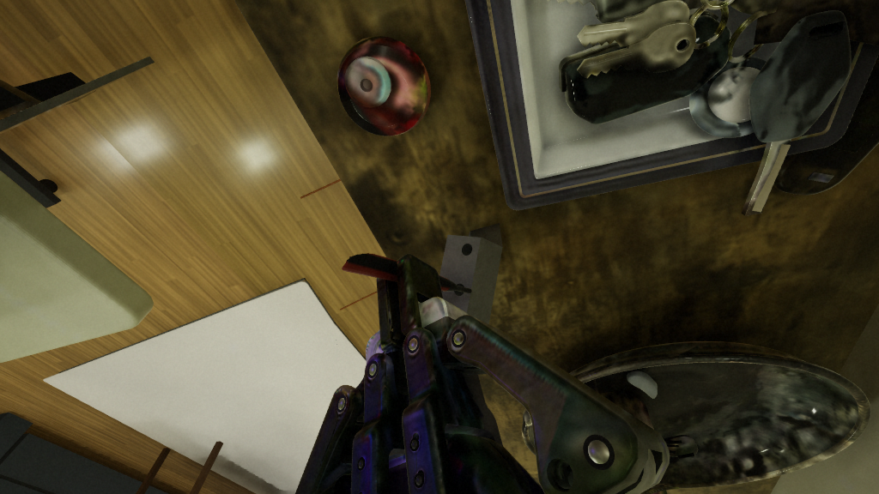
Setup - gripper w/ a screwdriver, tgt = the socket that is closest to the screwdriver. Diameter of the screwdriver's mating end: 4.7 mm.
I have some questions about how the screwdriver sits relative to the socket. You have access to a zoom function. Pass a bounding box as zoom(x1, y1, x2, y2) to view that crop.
zoom(420, 230, 520, 330)
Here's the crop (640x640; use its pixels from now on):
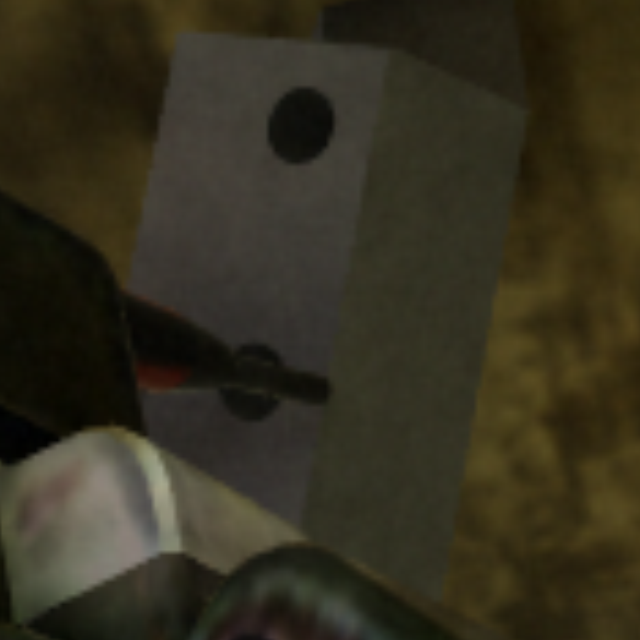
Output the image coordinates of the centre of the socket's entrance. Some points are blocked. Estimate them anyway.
(252,381)
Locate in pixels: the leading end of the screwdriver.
(317,390)
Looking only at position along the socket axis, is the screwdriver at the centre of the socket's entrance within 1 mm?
yes
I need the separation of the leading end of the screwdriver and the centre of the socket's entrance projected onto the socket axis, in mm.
0.0
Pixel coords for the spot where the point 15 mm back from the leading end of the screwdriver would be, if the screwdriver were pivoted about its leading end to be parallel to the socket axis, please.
(224,370)
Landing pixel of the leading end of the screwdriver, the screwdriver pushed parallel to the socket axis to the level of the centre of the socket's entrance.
(317,390)
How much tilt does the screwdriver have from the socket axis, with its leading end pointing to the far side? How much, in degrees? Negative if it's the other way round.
0
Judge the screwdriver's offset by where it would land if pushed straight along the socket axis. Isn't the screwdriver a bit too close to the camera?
Yes
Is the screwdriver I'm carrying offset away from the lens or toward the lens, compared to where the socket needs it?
It's offset toward the lens.
